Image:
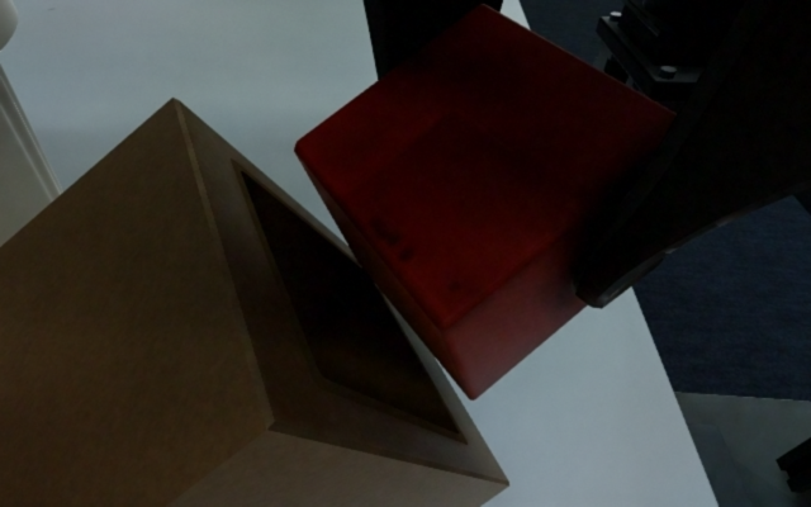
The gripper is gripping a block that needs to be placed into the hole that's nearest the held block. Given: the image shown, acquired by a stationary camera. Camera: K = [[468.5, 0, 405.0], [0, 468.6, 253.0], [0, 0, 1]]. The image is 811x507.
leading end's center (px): (384,284)
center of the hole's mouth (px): (354,306)
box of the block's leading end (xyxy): [278, 140, 472, 403]
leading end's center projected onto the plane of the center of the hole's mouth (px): (352,309)
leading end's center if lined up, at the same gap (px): (385,282)
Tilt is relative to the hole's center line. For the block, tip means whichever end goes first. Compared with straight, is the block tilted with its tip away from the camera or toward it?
It's tilted with its tip toward the camera.
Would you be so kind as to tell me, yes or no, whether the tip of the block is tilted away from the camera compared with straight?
No
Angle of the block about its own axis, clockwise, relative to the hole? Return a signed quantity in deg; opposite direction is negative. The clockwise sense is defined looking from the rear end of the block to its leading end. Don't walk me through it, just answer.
-9
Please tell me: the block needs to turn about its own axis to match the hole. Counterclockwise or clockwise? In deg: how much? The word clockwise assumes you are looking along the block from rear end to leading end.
9° clockwise
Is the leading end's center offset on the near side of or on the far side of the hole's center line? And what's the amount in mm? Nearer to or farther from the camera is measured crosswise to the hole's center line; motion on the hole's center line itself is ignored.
2.4 mm to the near side
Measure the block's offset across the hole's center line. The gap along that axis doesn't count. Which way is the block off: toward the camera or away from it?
Toward the camera, 2.4 mm.
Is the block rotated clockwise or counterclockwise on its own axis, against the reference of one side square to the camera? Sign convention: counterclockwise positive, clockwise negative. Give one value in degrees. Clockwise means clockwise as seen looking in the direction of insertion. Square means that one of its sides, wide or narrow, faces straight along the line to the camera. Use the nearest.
-29
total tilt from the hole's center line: 13°
